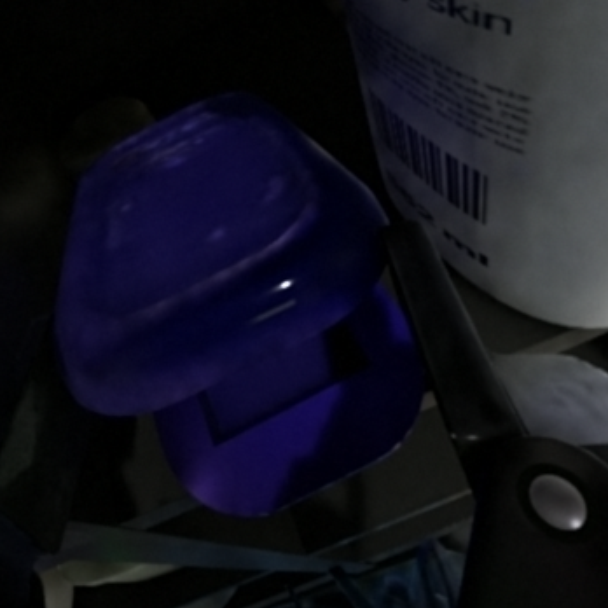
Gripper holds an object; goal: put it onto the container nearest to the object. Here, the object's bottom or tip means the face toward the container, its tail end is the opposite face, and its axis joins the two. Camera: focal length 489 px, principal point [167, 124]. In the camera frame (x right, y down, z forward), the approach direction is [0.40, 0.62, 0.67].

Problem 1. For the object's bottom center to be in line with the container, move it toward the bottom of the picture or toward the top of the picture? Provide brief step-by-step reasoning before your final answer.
Bottom at [193, 210], container at [233, 280]
Gap along the axis ≈ 35.0 mm
Pushed straight on, it lands at [234, 266]
Its miss has a component of 13.7 px toward the top of the picture
Scale that way ≈ 3.03 px/mm
Offset = 13.7 / 3.03 = 4.5 mm
Answer: down
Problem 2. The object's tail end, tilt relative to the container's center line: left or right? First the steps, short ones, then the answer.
Bottom at [193, 210]
10 mm back along its center line: [176, 180]
If it were straight, that would be at [178, 190]
The difference has a component of 3.3 px left
At about 3.71 px/mm, that's 3.3 / 3.71 = 0.9 mm
Its tail end leans asin(0.9 / 10) = 5° that way, so its bottom points right
Answer: left
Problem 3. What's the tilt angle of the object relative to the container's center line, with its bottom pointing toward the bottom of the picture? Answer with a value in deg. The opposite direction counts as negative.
24
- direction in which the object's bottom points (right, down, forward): [0.45, 0.84, 0.31]
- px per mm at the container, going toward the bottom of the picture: 3.1
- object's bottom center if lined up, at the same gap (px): [191, 225]
